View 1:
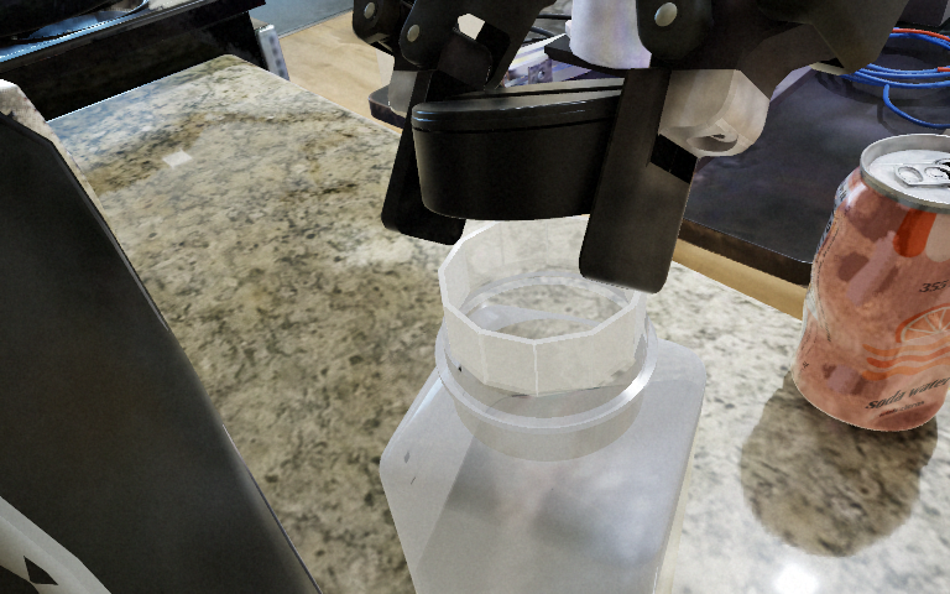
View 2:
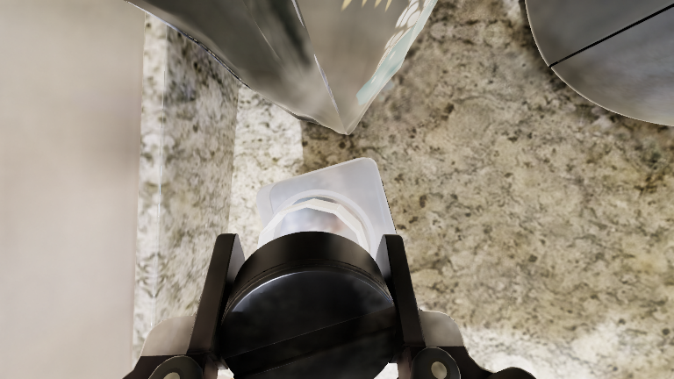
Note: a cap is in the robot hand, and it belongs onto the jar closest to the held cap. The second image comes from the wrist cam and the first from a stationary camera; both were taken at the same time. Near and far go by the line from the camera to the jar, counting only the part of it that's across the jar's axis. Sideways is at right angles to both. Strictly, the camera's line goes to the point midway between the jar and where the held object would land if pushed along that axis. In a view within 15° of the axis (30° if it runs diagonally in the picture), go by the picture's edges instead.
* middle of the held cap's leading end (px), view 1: (543, 189)
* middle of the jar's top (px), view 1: (540, 270)
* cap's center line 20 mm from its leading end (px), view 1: (537, 94)
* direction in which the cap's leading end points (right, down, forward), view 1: [0.10, 0.93, 0.35]
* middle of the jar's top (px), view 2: (309, 261)
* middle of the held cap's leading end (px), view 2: (310, 296)
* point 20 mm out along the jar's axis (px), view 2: (297, 280)
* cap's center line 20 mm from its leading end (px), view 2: (312, 343)
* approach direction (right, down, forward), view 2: [0.12, -0.10, 0.99]
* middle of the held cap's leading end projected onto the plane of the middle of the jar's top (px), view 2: (318, 278)
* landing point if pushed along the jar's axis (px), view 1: (546, 249)
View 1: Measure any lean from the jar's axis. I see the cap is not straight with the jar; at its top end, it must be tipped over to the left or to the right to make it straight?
It must be tipped to the right.
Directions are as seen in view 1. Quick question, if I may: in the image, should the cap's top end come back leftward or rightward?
It should come back 2° rightward.
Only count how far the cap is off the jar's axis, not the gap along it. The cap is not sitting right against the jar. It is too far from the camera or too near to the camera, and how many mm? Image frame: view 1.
Too far from the camera, by 7.7 mm.
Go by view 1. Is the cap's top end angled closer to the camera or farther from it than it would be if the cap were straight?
It's angled farther from the camera.
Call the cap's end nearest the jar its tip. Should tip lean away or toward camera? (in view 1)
away
